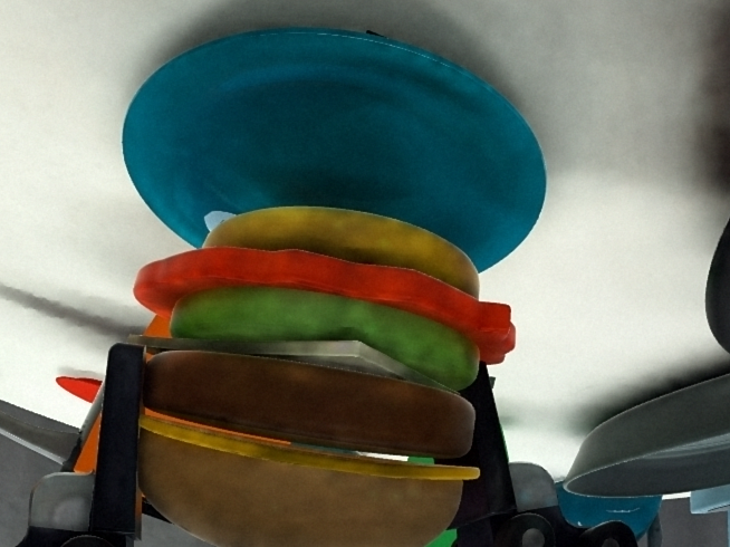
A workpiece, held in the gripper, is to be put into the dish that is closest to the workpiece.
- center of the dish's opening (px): (326, 201)
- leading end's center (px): (340, 259)
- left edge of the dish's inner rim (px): (140, 168)
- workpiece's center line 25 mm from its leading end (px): (323, 369)
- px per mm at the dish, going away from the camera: 2.4
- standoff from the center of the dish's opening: 12.4 mm
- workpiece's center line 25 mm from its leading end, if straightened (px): (323, 364)
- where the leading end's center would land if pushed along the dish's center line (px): (347, 214)

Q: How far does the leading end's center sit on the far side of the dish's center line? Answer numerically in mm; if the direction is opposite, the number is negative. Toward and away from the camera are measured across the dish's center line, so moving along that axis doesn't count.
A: 3.7

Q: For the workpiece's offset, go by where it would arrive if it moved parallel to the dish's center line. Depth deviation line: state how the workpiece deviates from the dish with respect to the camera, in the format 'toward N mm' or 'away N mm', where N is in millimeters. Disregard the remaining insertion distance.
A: away 3.7 mm

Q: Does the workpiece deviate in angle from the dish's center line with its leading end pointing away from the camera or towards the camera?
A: towards

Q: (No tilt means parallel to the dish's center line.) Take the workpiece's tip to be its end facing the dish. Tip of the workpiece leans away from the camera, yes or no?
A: No
